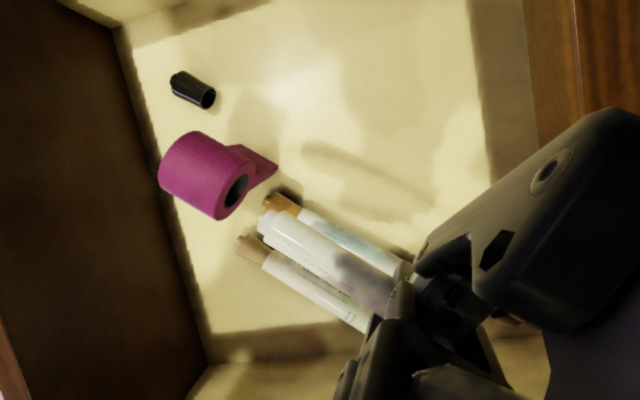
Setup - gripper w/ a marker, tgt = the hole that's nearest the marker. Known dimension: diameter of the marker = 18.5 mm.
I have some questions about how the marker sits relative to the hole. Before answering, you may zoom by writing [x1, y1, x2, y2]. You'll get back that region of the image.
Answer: [150, 80, 410, 340]
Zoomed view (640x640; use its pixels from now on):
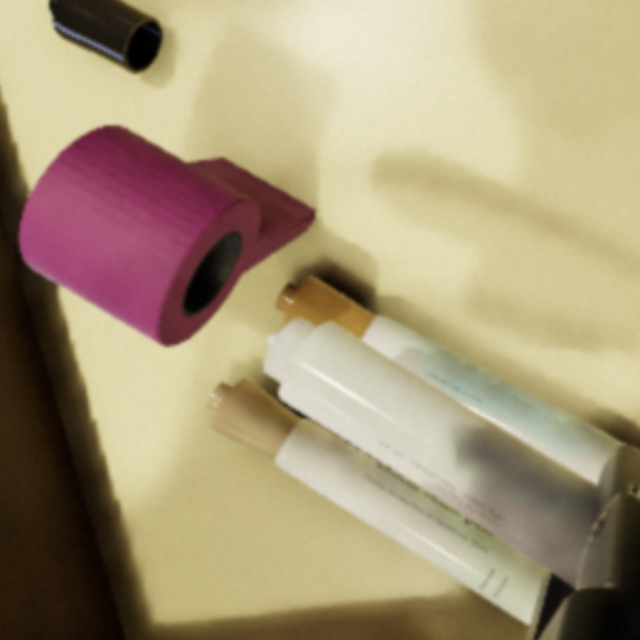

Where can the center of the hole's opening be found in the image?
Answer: (213, 274)

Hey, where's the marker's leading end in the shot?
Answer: (269, 336)

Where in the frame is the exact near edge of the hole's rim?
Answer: (199, 265)

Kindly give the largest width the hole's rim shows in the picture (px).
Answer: 90 px

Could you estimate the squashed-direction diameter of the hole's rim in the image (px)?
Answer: 30 px

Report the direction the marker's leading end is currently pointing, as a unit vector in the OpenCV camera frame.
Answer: [-0.85, -0.49, 0.22]

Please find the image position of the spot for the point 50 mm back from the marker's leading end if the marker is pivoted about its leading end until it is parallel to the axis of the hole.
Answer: (483, 461)

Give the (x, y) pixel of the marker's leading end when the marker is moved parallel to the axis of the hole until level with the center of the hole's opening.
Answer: (186, 288)

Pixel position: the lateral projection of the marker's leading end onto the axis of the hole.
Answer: (290, 319)

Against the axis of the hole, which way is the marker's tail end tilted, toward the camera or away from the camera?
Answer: Toward

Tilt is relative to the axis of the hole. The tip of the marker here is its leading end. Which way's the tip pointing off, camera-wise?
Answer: Away from the camera.

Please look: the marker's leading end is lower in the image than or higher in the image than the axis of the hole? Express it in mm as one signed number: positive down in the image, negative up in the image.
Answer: 5.3

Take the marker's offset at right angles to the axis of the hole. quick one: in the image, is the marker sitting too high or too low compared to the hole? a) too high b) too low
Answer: b

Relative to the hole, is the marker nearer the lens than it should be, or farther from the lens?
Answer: Nearer
